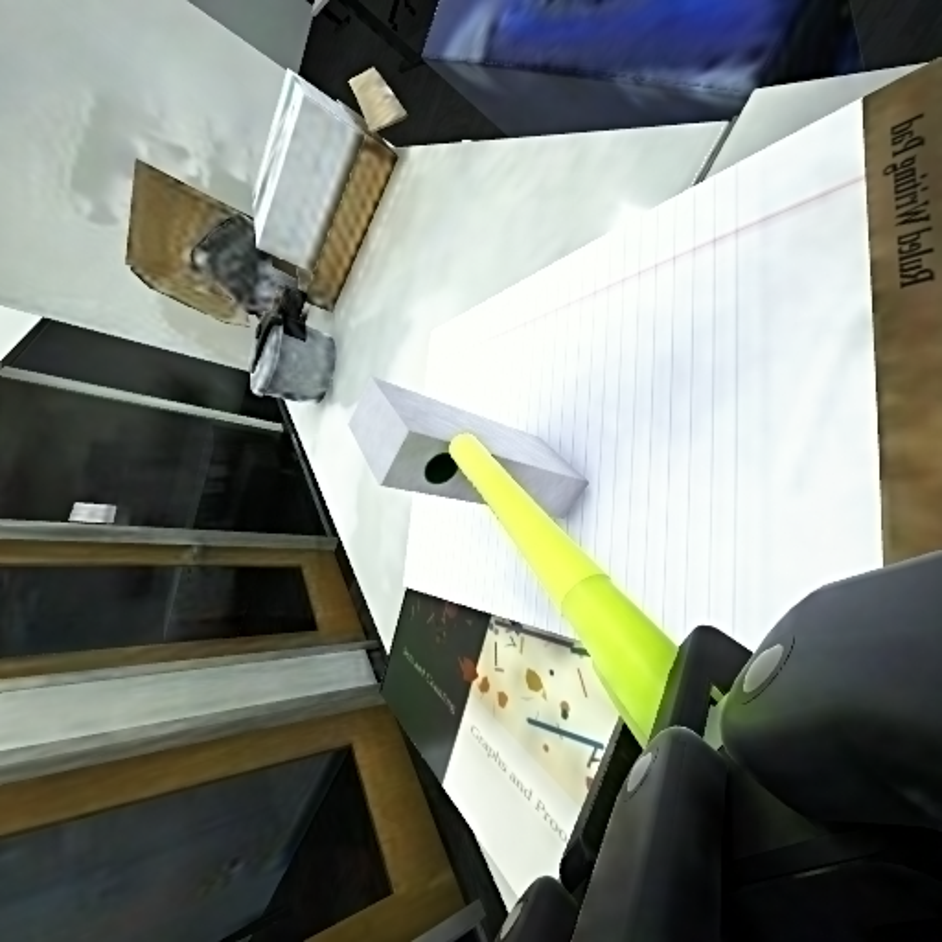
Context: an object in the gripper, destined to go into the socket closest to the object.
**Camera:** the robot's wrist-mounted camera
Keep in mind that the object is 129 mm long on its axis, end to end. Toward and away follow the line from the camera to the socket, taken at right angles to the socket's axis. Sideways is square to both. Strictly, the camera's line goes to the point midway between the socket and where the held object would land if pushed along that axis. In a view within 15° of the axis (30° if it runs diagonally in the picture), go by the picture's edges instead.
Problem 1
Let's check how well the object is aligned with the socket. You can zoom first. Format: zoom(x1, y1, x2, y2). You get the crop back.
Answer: zoom(390, 360, 580, 550)
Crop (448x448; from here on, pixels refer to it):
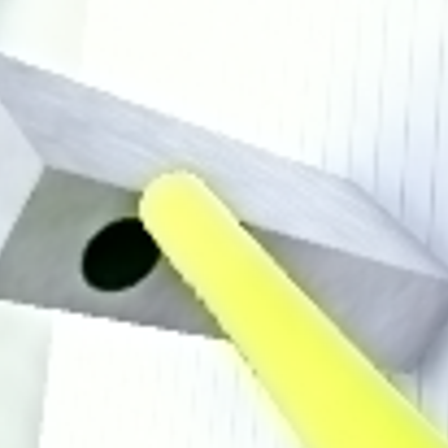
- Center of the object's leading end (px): [169, 200]
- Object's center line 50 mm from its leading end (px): [328, 395]
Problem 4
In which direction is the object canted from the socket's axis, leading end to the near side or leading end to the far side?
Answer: Far side
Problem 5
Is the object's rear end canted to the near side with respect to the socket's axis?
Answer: Yes
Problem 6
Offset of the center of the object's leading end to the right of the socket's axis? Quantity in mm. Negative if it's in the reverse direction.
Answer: 11.3
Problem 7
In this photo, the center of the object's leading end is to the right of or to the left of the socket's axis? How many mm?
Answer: Right, 11.3 mm
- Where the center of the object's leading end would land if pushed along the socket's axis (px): [149, 176]
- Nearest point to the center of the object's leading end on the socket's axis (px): [140, 280]
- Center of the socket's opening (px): [122, 255]
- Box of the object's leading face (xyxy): [137, 168, 201, 230]
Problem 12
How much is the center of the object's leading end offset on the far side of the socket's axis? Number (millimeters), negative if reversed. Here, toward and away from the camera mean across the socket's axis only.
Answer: -9.7
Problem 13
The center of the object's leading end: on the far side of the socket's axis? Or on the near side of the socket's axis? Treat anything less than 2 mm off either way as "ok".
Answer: Near side
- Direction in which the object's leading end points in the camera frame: [-0.37, -0.48, 0.79]
